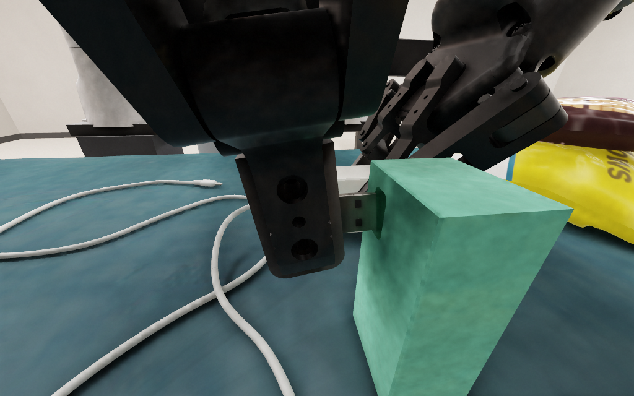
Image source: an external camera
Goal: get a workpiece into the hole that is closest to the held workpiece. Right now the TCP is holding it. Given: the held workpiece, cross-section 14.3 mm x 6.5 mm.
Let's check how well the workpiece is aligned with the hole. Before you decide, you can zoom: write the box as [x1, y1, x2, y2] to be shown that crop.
[300, 140, 410, 250]
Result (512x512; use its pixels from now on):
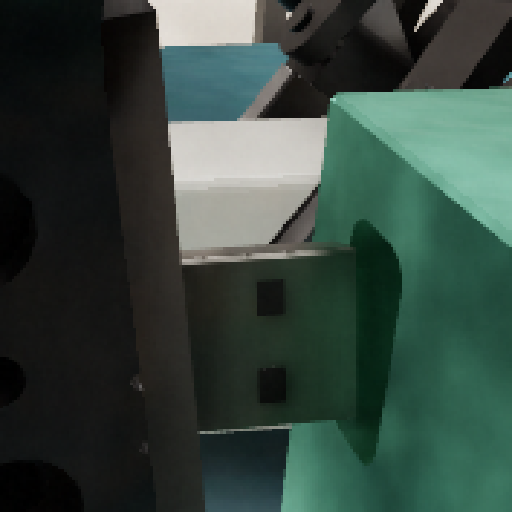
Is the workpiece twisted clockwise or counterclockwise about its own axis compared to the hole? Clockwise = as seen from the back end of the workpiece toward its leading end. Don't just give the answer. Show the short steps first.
Across its leading end, its midline runs from (342, 243) to (343, 411)
Matched to the hole, that would run from (353, 250) to (333, 400)
So it's rolled about 17° counterclockwise
=> Counterclockwise
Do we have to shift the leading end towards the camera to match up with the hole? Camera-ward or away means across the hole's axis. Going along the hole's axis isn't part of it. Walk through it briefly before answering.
Leading end at (343, 328), hole at (363, 343)
Gap along the axis ≈ 0.3 mm
Pushed straight in, it lands at (347, 328)
Its miss has a component of 14.7 px away from the camera
Scale that way ≈ 5.58 px/mm
Offset = 14.7 / 5.58 = 2.6 mm
=> Yes
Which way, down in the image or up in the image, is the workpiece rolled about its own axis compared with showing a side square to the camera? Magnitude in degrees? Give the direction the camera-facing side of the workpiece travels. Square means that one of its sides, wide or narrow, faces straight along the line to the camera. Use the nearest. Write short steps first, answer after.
Across its leading end, its midline runs from (342, 243) to (343, 411)
Square to the camera, that would run from (334, 243) to (351, 414)
So it's rolled about 13° down in the image
=> 13 deg down
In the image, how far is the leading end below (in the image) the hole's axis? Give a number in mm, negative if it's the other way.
-1.1
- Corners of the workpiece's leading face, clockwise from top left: (330, 239), (356, 247), (356, 420), (331, 402)
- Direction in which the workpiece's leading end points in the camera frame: [0.99, -0.07, 0.14]
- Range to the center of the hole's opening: 7.4 cm
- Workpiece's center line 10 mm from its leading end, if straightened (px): (203, 336)
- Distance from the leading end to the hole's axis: 2.9 mm
